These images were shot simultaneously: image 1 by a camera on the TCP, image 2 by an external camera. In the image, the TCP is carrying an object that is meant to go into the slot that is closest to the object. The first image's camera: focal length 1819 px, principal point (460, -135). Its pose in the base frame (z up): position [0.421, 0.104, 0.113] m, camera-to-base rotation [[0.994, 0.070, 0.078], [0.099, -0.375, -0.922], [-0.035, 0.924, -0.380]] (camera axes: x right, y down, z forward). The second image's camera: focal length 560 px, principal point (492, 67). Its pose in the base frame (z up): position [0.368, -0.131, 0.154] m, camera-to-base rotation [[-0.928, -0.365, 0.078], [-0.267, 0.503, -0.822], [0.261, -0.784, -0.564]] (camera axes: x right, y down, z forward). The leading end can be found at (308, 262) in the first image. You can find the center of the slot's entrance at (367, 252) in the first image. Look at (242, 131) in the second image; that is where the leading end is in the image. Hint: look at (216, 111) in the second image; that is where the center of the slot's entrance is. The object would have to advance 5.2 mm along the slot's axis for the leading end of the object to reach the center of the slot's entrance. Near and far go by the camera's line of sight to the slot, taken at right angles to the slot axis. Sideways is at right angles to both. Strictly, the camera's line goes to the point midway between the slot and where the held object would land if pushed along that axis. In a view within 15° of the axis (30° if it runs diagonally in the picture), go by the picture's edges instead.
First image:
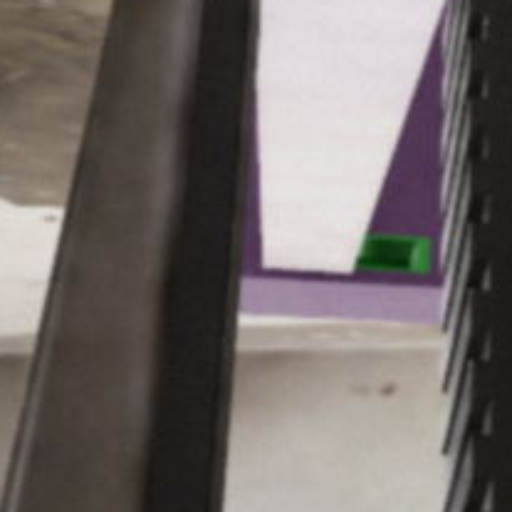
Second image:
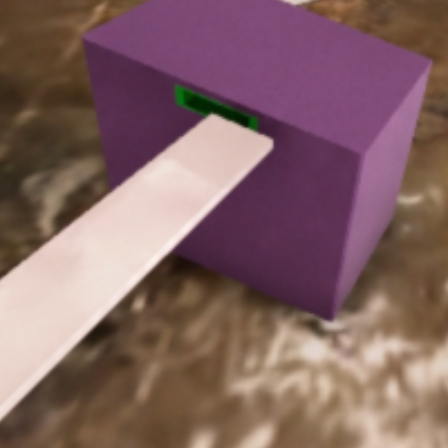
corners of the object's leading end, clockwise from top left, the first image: (264, 251), (352, 256), (351, 272), (262, 267)
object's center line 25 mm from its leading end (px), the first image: (311, 242)
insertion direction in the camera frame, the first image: [-0.10, 0.38, 0.92]
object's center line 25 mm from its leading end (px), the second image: (156, 206)
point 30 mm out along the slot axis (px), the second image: (110, 200)
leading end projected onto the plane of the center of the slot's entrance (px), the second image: (256, 117)
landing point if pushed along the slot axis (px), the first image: (307, 267)

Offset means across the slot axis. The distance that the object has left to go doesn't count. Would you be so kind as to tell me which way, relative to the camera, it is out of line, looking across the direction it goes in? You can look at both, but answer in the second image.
Toward the camera

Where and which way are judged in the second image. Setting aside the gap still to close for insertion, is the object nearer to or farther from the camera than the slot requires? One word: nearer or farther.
nearer

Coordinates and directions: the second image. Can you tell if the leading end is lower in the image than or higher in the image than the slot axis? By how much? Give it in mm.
7.1 mm lower

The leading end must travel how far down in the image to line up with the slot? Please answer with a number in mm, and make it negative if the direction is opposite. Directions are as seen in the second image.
-7.1

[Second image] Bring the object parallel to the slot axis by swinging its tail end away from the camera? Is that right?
yes

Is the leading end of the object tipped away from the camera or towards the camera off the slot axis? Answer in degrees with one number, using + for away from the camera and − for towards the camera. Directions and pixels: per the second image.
2

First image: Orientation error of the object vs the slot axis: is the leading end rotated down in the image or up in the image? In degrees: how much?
3° up

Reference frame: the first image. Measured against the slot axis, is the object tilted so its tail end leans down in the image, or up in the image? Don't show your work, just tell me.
down
